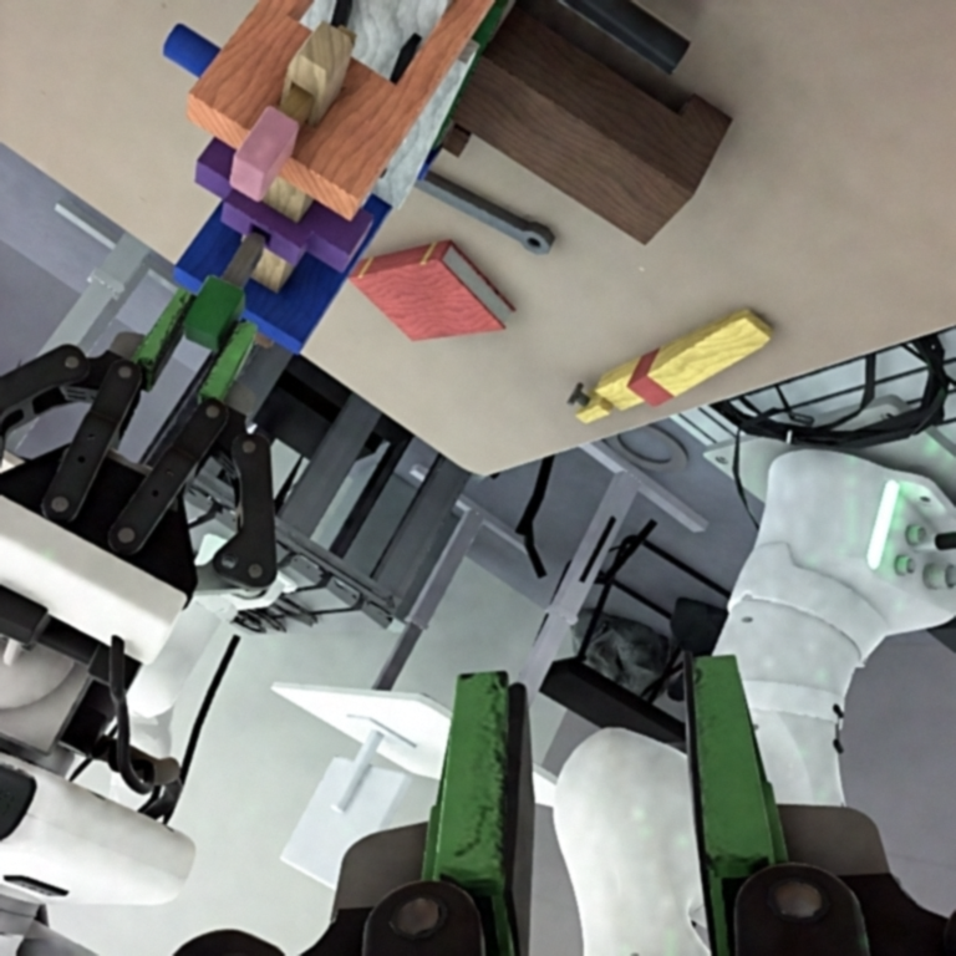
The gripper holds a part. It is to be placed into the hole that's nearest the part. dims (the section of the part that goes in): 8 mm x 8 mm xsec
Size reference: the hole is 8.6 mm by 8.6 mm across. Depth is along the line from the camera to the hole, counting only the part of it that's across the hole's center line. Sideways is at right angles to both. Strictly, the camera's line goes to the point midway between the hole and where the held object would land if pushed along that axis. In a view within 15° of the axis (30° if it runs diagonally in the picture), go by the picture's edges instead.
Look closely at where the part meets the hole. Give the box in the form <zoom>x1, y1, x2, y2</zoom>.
<zoom>180, 190, 310, 320</zoom>
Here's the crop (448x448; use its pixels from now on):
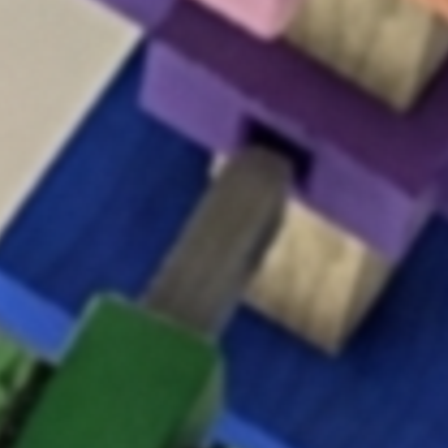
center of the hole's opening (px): x=275, y=152
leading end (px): x=272, y=162
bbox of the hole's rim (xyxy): [238, 113, 314, 190]
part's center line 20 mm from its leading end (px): x=196, y=292
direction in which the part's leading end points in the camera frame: [0.37, -0.84, 0.39]
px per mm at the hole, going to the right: 8.7
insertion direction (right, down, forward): [0.45, -0.82, 0.35]
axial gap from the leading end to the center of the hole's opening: 3.4 mm
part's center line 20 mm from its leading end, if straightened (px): x=184, y=290
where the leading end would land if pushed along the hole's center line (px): x=286, y=141
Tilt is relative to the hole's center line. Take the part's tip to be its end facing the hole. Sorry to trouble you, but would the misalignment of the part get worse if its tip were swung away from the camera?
Yes
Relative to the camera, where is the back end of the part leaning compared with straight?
Toward the camera
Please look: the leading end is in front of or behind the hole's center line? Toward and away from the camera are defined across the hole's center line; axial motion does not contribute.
in front
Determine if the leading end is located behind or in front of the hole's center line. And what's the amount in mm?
4.3 mm in front
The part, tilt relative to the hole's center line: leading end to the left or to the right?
left
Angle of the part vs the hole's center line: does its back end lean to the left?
no
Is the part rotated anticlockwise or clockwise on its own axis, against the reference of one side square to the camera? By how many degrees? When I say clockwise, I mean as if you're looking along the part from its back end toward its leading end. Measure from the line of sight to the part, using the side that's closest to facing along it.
Hard to tell from this view: probably between 6° clockwise and 23° anticlockwise. A closer look or another angle would help.
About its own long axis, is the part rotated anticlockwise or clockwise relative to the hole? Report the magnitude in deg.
Unclear from this view: probably between 1° anticlockwise and 30° anticlockwise. I'd look again from closer, or from another side.
